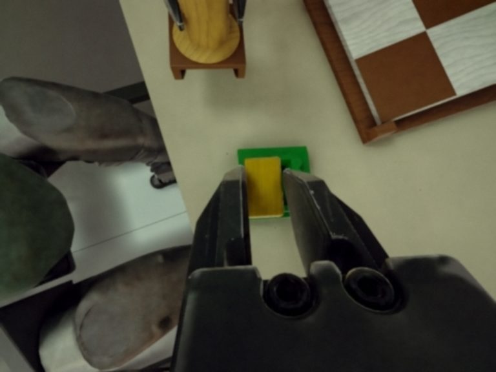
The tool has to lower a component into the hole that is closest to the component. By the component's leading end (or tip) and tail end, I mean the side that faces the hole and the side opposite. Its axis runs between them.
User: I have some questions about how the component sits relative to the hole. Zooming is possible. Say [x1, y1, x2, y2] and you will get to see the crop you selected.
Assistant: [190, 130, 310, 250]
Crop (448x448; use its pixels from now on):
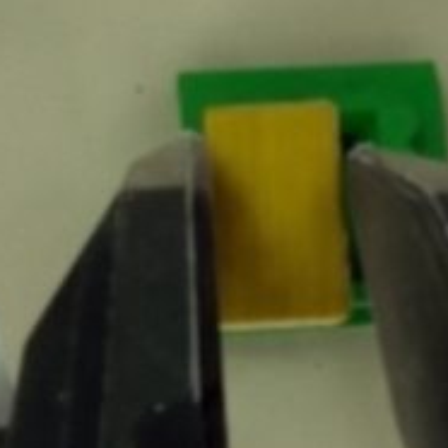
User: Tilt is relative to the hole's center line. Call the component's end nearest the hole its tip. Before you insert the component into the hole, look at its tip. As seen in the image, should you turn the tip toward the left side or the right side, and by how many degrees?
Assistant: The left side, 5 degrees
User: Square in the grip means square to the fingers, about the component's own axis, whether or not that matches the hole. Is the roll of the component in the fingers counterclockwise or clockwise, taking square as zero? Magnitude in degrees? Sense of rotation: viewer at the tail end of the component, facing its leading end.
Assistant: 0°
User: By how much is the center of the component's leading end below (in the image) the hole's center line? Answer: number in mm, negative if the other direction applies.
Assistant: 8.1
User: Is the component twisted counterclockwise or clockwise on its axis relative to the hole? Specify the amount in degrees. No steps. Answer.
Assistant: clockwise, 1°
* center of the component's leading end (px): (269, 228)
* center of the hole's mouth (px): (331, 196)
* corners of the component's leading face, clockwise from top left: (204, 136), (323, 129), (337, 324), (214, 331)
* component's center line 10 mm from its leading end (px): (273, 216)
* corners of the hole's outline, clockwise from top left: (268, 113), (377, 108), (395, 280), (282, 288)
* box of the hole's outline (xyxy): [268, 108, 395, 288]
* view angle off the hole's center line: 15°
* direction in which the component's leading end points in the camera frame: [0.01, 0.17, 0.99]
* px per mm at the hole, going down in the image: 6.3
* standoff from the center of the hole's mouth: 21.0 mm
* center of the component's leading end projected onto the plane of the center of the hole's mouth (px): (251, 247)
